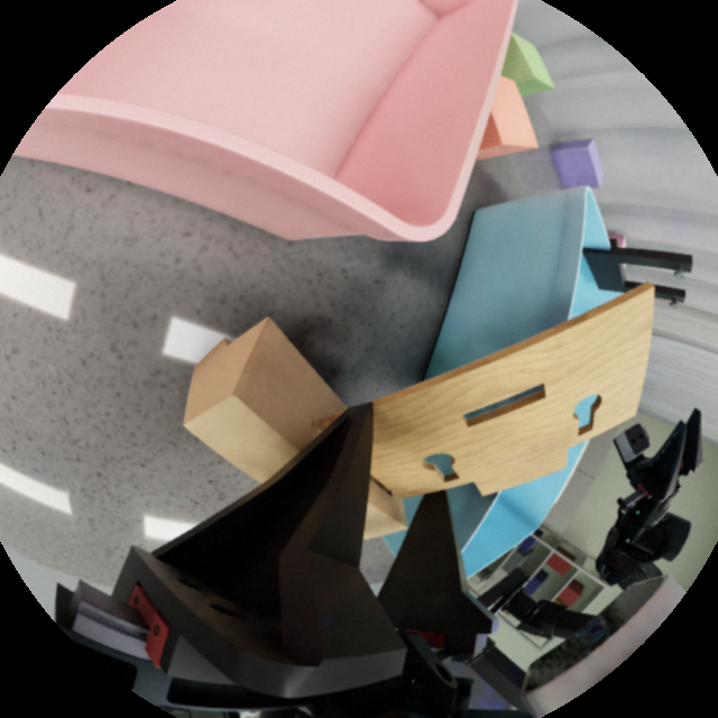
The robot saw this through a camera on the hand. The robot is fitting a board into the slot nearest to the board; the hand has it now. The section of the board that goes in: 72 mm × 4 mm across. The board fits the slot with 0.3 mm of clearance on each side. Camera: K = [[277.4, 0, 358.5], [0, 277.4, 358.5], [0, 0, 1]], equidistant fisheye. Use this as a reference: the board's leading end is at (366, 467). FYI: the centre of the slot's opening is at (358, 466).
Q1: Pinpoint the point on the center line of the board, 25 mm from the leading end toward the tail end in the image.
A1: (416, 454)
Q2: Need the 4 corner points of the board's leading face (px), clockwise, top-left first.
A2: (319, 419), (400, 492), (399, 498), (316, 427)
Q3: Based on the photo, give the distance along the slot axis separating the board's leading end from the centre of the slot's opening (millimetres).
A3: 3.9
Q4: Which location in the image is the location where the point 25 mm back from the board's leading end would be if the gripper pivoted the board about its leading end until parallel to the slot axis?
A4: (416, 447)
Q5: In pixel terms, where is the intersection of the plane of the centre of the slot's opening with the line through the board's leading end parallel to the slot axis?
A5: (358, 469)
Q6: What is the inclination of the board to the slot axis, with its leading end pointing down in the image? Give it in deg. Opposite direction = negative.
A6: -6.5
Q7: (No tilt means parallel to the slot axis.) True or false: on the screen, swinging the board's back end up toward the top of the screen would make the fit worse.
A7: False
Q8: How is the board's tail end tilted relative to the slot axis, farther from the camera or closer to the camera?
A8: Closer
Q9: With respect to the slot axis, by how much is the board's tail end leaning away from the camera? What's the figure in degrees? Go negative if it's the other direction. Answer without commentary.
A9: -7.3
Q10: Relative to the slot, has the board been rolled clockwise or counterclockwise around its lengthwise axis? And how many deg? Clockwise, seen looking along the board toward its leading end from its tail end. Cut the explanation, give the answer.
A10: 2.0° clockwise
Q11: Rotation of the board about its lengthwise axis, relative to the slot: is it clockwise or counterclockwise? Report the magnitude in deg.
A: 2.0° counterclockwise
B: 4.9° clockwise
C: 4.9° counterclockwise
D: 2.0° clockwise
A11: D
